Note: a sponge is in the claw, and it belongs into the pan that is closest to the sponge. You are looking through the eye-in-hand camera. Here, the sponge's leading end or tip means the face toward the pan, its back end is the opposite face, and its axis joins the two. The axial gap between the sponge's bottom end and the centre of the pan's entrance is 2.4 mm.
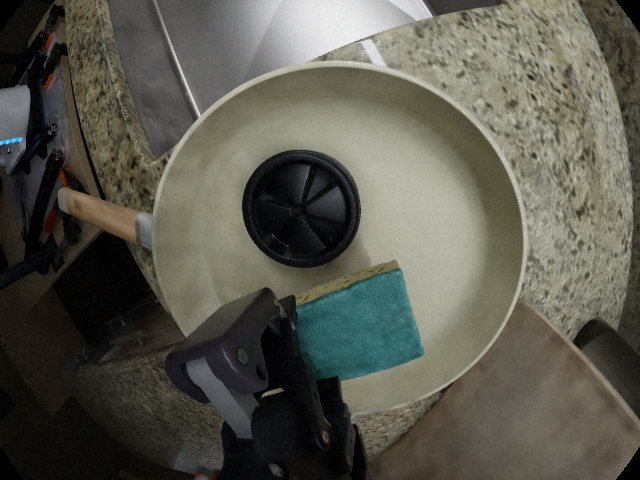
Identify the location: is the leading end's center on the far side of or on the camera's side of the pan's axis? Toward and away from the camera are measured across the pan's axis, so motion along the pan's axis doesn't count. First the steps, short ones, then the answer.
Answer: Leading end at [330, 328], pan at [330, 292]
Gap along the axis ≈ 2.4 mm
Pushed straight in, it lands at [331, 326]
Its miss has a component of 33.7 px away from the camera
Scale that way ≈ 1.2 px/mm
Offset = 33.7 / 1.2 = 28.1 mm
Final answer: far side
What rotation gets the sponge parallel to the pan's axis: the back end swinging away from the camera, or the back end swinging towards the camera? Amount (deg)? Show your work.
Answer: If it were straight, the sponge would be seen about 38° from end-on
It's seen about 38° from end-on
Its back end leans 38 - 38 = 0°
Final answer: 0°
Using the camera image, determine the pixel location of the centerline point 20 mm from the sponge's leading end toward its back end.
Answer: [328, 347]
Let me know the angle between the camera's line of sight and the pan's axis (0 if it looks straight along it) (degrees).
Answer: 30°
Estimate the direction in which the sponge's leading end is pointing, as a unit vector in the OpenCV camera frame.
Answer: [0.12, -0.31, 0.94]
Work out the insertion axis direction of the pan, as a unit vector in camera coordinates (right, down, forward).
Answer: [0.12, -0.32, 0.94]
